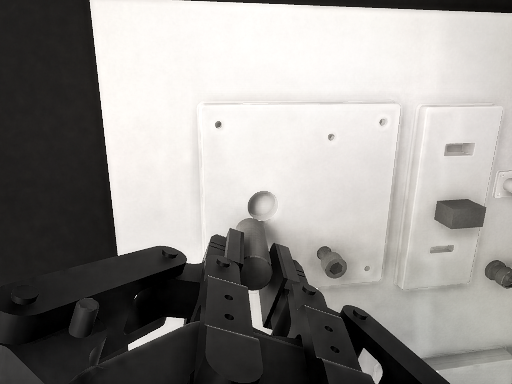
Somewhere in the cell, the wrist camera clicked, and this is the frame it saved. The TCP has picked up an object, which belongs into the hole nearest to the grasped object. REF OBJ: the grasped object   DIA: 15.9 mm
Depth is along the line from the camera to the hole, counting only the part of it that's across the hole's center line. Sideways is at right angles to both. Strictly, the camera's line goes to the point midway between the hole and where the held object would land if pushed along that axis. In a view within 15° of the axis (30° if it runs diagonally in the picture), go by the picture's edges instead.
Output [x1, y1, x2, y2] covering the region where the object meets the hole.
[180, 180, 320, 320]
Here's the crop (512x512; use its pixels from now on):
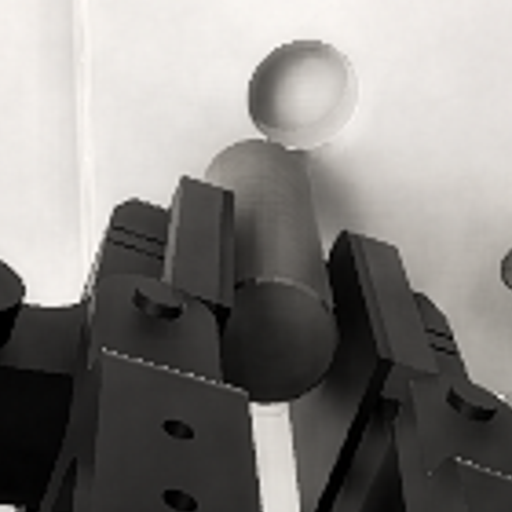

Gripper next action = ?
Tilt the object's back end 6° right and 6° away from the camera, pivoting on its leading end. Shift the object 13 mm right and 6 mm toward the camera. Then guide it straight in.

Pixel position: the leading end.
(256, 189)

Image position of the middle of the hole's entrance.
(303, 95)

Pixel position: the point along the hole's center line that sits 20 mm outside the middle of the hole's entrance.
(332, 143)

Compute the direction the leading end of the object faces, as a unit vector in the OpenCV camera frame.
[-0.04, -0.25, 0.97]

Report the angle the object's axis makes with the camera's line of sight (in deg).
21

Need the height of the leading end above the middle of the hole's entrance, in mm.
10

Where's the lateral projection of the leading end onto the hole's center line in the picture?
(317, 117)

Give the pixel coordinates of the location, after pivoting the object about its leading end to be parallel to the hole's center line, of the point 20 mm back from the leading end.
(281, 248)

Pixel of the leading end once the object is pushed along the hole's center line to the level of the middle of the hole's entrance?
(245, 164)

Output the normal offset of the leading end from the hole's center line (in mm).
14
